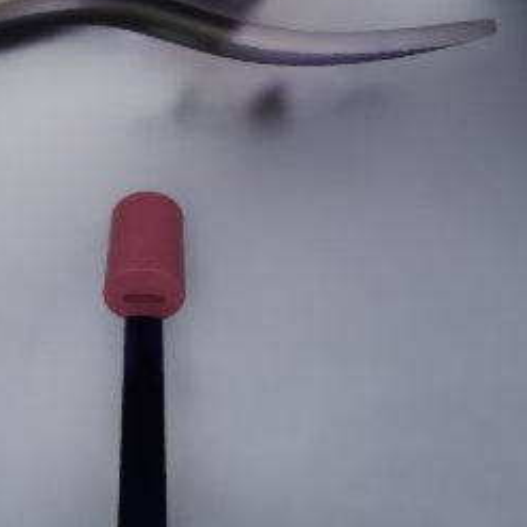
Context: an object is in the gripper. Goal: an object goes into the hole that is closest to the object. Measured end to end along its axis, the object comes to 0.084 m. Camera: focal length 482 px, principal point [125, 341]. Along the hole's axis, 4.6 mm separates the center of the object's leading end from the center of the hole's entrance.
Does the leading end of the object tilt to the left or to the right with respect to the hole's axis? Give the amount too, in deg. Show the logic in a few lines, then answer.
Leading end at [143, 317]
50 mm back along its center line: [144, 501]
If it were straight, that would be at [136, 501]
The difference has a component of 7.7 px to the right
At about 4.66 px/mm, that's 7.7 / 4.66 = 1.7 mm
Its rear end leans asin(1.7 / 50) = 2° that way, so its leading end points to the left
Answer: left, 2°
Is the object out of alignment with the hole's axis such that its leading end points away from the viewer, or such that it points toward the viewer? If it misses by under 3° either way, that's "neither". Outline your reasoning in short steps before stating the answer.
If it were straight, the object would be seen about 52° from end-on
It's seen about 52° from end-on
Its rear end leans 52 - 52 = 0°
Answer: neither
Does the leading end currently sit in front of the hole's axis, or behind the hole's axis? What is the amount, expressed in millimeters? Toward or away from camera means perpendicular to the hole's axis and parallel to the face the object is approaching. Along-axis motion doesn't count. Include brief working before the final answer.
Leading end at [143, 317], hole at [144, 298]
Gap along the axis ≈ 4.6 mm
Pushed straight in, it lands at [144, 304]
Its miss has a component of 6.5 px away from the viewer
Scale that way ≈ 2.31 px/mm
Offset = 6.5 / 2.31 = 2.8 mm
Answer: behind, 2.8 mm
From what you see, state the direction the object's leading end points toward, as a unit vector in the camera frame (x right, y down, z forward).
[0.02, -0.81, 0.58]
